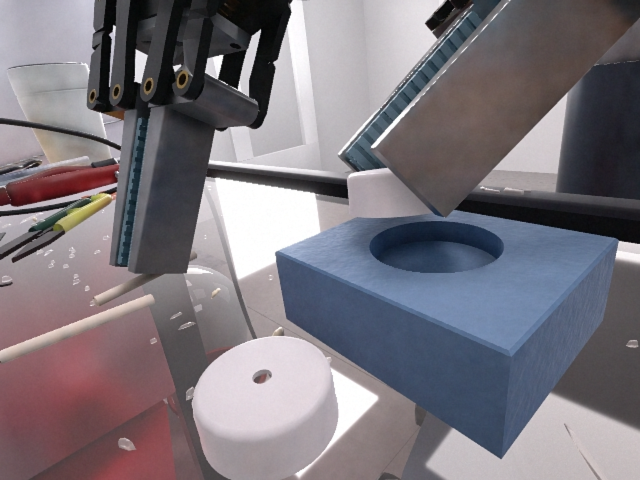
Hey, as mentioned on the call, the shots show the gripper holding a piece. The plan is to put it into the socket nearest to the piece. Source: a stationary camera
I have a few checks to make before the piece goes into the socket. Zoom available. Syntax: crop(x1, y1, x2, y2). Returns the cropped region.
crop(270, 70, 550, 350)
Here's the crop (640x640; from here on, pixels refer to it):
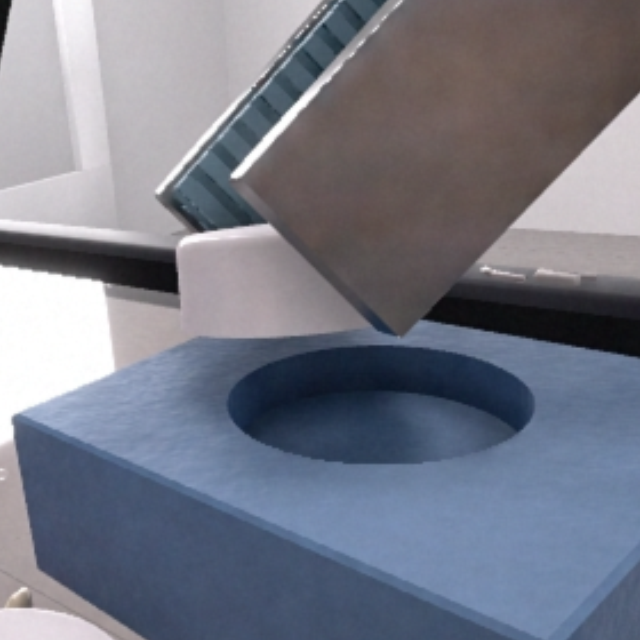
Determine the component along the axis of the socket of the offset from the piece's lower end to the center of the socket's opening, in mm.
7.9
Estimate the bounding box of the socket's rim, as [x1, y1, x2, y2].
[227, 345, 534, 464]
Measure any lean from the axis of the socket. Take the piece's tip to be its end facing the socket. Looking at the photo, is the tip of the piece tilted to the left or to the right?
To the right.
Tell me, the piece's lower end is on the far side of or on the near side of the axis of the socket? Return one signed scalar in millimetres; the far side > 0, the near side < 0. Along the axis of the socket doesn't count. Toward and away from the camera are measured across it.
+7.8
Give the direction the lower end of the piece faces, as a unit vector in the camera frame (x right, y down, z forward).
[0.12, 0.97, 0.20]
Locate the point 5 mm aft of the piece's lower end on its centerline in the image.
(297, 276)
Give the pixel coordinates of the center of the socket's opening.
(373, 396)
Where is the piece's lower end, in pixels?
(300, 315)
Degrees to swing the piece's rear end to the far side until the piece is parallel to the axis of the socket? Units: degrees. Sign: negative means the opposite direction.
-10
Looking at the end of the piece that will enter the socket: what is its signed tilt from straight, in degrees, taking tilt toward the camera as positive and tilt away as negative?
10°
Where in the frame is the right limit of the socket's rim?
(532, 393)
